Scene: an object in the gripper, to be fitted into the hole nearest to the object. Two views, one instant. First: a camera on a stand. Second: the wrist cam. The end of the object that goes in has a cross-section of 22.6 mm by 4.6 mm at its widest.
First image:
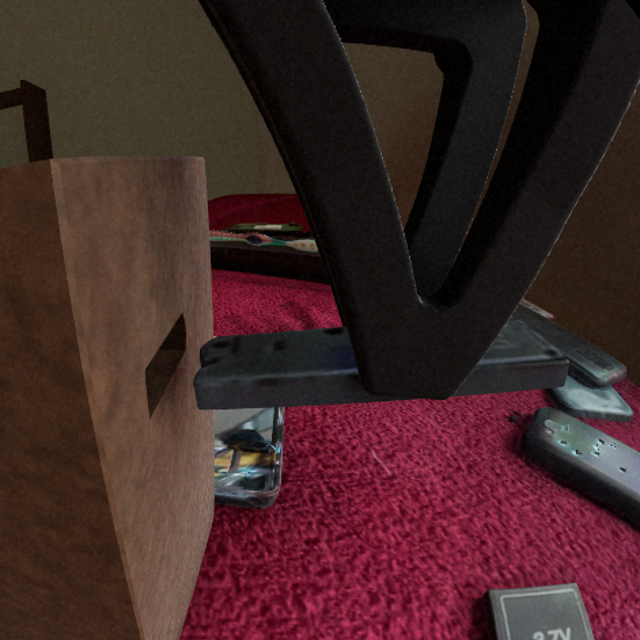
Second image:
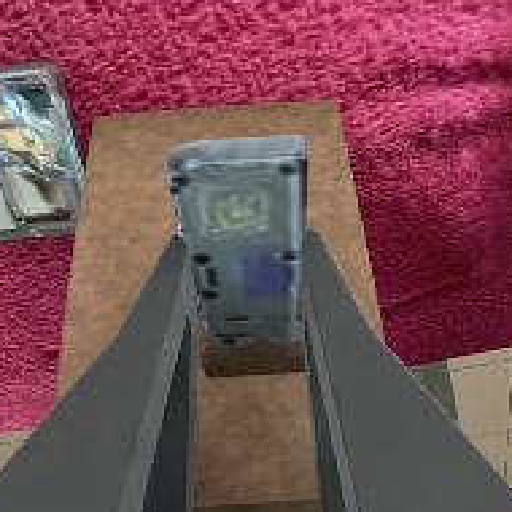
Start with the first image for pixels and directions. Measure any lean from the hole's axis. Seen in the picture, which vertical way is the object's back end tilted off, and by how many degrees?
Up, 7.5°
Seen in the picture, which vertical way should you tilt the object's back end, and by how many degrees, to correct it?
Down, 7.5°
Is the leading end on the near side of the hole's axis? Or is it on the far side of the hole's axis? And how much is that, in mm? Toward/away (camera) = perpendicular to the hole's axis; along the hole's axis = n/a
Far side, 1 mm
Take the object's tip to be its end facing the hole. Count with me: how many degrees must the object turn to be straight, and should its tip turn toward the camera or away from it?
2.9 degrees, toward the camera.
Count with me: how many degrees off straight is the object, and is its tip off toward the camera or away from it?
2.9 degrees, away from the camera.
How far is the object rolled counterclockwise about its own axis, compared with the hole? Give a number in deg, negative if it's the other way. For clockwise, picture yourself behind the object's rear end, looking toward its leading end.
-1.8
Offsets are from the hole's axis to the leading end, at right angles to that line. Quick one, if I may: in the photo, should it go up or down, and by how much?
Up, 2 mm
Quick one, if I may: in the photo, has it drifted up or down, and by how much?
Down, 2 mm
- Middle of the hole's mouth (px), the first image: (169, 357)
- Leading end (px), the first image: (196, 369)
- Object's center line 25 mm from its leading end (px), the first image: (336, 360)
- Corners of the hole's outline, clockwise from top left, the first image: (184, 308), (186, 348), (149, 420), (144, 370)
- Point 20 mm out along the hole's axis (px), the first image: (281, 364)
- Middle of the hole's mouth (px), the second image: (257, 358)
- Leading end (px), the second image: (254, 338)
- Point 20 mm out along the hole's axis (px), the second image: (254, 308)
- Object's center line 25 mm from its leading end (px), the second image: (248, 284)
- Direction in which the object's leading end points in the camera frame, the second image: [0.04, 0.51, 0.86]
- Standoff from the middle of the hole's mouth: 5 mm
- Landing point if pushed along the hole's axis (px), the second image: (255, 350)
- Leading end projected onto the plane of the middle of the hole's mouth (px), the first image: (170, 368)
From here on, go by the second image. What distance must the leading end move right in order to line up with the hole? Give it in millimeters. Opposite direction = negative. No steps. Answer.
0
